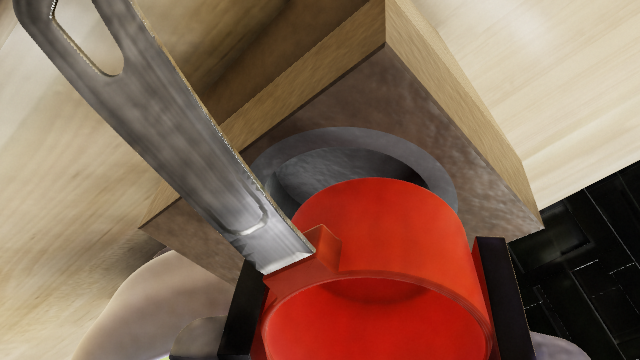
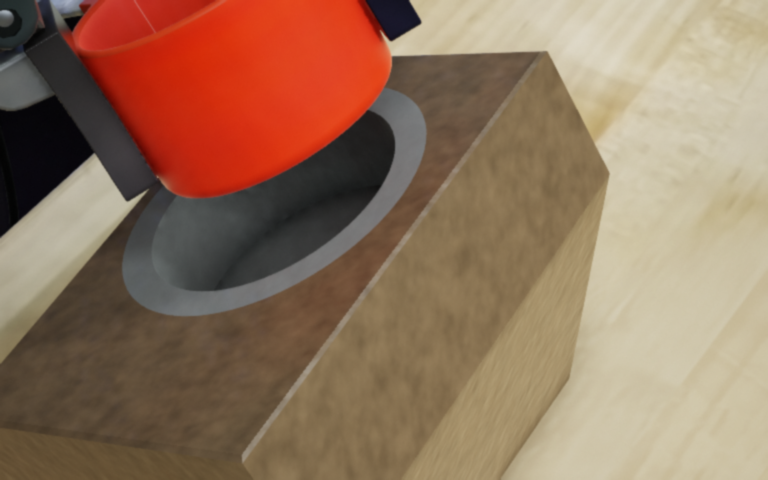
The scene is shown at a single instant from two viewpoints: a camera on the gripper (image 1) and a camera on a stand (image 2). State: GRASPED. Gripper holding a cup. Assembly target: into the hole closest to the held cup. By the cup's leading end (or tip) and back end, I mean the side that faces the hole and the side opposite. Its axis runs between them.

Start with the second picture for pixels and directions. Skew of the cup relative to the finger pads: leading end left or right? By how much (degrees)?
0 degrees
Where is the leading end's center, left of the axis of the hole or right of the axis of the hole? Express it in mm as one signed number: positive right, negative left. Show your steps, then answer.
Leading end at (282, 126), hole at (271, 195)
Gap along the axis ≈ 11.8 mm
Pushed straight in, it lands at (310, 171)
Its miss has a component of 45.3 px right
Scale that way ≈ 5.1 px/mm
Offset = 45.3 / 5.1 = 8.9 mm
Answer: +8.9
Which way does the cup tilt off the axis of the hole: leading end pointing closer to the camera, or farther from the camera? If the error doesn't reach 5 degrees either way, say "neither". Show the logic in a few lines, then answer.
If it were straight, the cup would be seen about 63° from end-on
It's seen about 71° from end-on
Its back end leans 71 - 63 = 8° farther from the camera, so its leading end points closer to the camera
Answer: closer
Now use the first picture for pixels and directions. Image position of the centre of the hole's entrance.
(346, 213)
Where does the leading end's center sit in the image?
(374, 243)
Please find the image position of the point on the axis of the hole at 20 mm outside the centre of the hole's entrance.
(342, 266)
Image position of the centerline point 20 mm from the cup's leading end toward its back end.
(373, 298)
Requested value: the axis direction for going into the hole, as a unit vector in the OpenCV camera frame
[0.10, -0.69, 0.72]
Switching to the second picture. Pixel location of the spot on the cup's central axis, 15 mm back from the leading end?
(244, 62)
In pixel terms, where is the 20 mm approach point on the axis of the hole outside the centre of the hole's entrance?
(223, 117)
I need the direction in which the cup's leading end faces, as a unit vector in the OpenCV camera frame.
[0.47, 0.79, 0.40]
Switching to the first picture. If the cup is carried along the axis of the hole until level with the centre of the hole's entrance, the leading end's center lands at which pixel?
(374, 213)
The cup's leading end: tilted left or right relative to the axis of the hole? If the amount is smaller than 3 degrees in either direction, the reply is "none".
none
